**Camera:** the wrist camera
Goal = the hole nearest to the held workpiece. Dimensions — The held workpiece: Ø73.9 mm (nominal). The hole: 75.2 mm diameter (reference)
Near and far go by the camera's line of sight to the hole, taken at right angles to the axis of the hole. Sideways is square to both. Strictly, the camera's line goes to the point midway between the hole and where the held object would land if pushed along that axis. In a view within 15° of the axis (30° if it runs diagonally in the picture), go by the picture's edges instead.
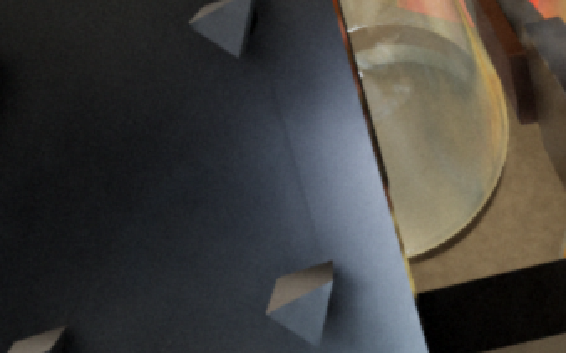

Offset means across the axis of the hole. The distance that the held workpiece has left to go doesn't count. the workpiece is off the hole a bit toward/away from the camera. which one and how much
toward, 5 mm

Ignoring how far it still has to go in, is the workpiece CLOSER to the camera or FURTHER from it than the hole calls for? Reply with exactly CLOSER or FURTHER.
CLOSER
